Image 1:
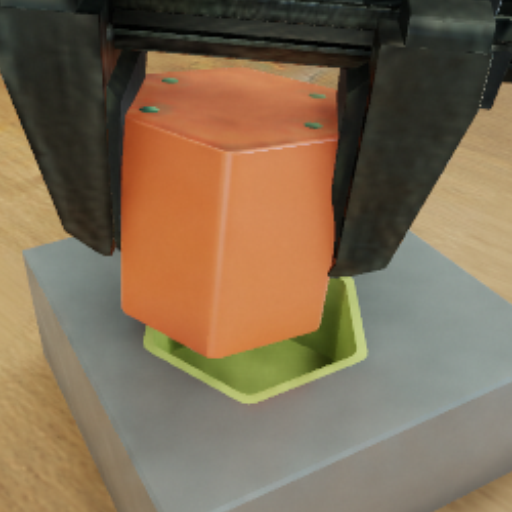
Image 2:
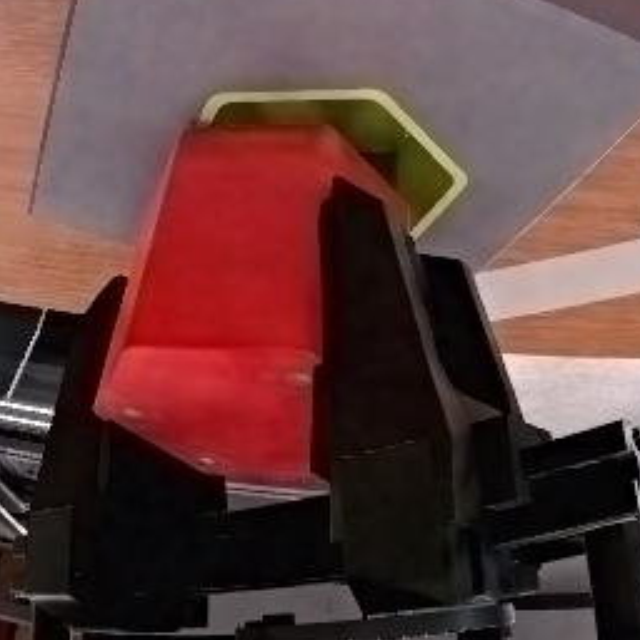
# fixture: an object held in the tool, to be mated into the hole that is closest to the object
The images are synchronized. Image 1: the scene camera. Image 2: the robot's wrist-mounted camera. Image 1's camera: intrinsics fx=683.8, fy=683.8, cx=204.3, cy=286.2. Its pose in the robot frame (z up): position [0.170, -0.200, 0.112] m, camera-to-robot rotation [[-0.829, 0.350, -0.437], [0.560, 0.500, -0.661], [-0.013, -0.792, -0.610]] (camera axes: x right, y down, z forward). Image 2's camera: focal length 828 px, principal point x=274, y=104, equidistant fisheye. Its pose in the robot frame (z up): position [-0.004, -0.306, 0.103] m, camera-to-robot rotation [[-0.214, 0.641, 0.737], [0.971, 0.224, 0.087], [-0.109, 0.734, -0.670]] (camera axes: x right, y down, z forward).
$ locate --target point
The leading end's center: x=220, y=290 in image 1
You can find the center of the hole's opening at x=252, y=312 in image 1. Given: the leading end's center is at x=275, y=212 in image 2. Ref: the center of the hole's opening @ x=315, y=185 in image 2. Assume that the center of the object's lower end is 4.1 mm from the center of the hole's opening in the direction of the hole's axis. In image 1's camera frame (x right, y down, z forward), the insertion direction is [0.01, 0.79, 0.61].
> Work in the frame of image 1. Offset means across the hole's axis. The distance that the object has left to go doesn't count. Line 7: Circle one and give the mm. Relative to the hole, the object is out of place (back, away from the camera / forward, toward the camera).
Back, away from the camera, 1.8 mm
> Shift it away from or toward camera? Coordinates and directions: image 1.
Toward
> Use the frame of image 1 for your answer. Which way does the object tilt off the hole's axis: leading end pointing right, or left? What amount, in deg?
4° left
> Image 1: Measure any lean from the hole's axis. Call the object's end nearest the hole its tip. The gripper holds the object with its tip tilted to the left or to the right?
The tip is tilted to the left.
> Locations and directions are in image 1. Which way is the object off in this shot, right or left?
It's off to the left.
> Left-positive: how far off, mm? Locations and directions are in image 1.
6.6 mm
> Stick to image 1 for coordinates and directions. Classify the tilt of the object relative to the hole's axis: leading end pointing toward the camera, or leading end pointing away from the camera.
Toward
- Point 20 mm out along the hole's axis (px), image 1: x=255, y=230
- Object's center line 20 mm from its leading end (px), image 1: x=228, y=202
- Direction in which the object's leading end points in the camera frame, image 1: [-0.06, 0.83, 0.55]
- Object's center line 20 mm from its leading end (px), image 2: x=261, y=312
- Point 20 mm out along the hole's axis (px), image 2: x=305, y=290
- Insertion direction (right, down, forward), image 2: [0.11, -0.73, 0.67]
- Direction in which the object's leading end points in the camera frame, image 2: [0.11, -0.66, 0.74]
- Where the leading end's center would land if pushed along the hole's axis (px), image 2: x=278, y=192
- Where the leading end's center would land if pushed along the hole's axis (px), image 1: x=220, y=305
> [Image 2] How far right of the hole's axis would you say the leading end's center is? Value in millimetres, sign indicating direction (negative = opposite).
-6.0
